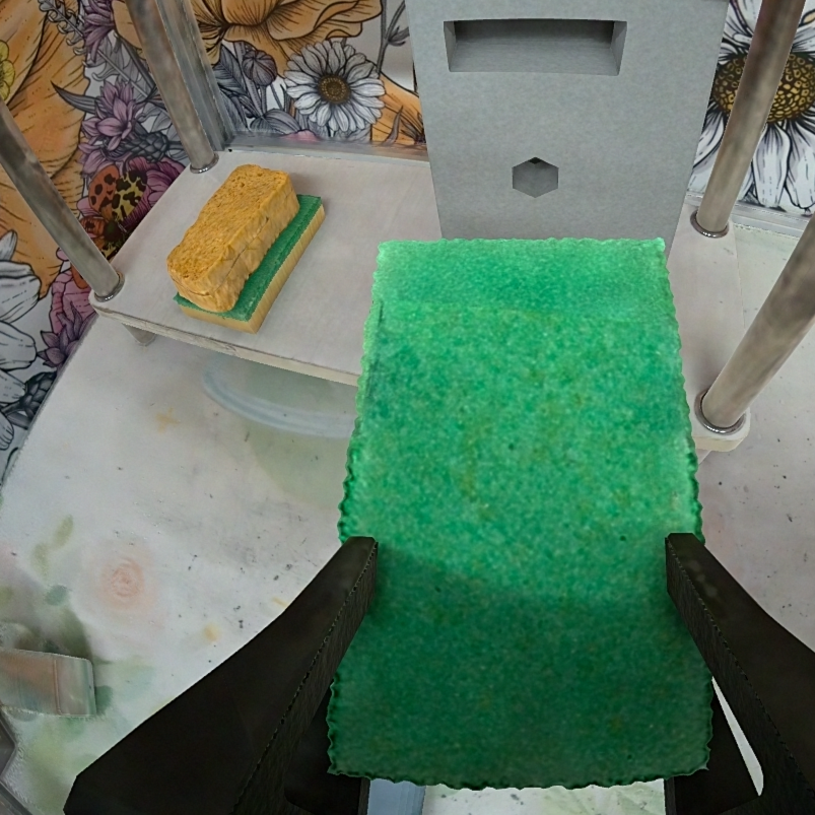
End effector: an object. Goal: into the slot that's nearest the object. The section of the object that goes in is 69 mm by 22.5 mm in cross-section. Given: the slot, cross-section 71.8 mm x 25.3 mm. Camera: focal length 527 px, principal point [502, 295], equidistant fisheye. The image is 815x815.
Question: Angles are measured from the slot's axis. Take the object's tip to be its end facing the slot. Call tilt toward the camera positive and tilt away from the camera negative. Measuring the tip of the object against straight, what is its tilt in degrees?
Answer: +6°
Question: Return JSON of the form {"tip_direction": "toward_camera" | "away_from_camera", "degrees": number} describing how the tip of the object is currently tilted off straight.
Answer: {"tip_direction": "toward_camera", "degrees": 6}
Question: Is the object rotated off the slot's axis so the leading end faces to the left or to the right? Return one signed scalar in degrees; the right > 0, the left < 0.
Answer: -1
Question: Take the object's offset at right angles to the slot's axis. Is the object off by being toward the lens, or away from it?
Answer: Away from the lens, 8.4 mm.
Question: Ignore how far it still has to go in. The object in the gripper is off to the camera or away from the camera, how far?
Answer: Away from the camera, 8.4 mm.
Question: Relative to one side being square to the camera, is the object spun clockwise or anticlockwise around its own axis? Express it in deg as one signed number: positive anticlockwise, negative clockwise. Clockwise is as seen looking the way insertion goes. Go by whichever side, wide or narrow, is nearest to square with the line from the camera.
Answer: 1
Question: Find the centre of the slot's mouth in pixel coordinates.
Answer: [535, 47]
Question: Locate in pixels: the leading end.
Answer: [520, 262]
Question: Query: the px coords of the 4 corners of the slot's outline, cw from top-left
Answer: [442, 21], [627, 21], [621, 76], [448, 75]
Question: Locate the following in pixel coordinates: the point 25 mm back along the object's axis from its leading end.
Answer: [520, 352]
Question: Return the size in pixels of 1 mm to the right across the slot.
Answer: 2.5
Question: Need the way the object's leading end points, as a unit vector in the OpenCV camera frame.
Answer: [0.02, -0.85, 0.53]
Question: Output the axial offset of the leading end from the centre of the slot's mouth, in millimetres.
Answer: 108.3 mm
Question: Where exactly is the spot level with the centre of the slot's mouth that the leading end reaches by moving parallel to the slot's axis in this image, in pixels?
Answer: [523, 65]
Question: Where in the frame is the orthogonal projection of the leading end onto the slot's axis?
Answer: [539, 239]
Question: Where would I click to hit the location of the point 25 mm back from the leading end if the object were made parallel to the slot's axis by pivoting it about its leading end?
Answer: [518, 346]
